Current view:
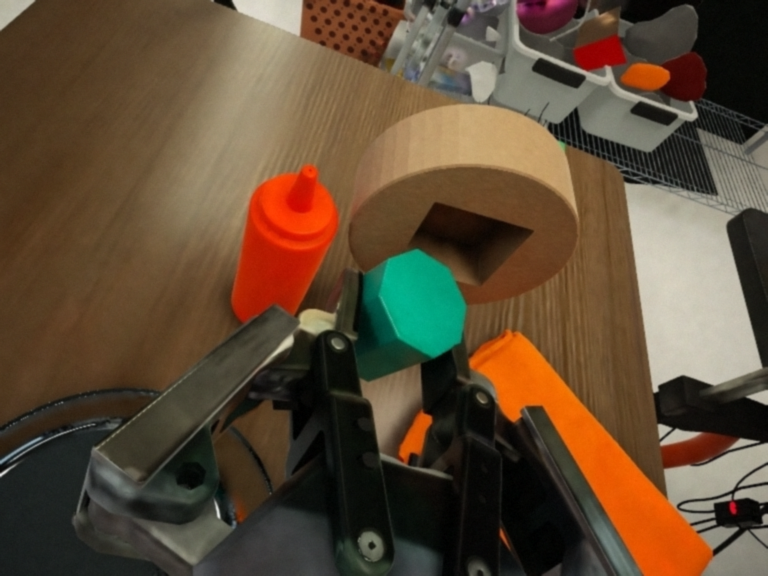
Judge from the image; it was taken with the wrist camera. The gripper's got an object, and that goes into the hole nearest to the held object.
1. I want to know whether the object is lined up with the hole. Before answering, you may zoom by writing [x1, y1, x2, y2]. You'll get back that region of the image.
[220, 140, 590, 510]
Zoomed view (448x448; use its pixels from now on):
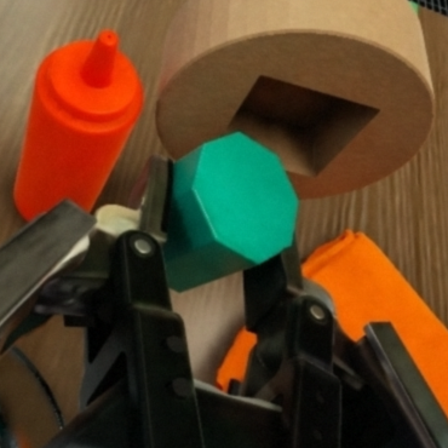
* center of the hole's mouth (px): x=290, y=132
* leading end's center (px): x=219, y=166
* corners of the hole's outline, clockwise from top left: x=260, y=74, x=381, y=109, x=315, y=177, x=211, y=151
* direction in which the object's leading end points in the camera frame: [0.19, -0.83, 0.53]
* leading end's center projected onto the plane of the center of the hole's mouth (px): x=222, y=128
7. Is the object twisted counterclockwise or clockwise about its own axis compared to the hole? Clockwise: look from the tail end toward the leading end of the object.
clockwise
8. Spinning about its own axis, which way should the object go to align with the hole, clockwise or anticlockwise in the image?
It should go anticlockwise.
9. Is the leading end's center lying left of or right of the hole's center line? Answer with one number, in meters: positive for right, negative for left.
-0.023
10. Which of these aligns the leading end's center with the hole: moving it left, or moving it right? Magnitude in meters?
right, 0.023 m
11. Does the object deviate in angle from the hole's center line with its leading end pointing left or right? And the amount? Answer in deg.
right, 7°
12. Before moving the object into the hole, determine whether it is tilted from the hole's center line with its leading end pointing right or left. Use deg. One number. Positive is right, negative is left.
7
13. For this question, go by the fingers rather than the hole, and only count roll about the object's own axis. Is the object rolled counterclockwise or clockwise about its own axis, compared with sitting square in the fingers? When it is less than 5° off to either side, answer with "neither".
clockwise
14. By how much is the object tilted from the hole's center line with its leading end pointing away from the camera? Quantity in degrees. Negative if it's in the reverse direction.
1
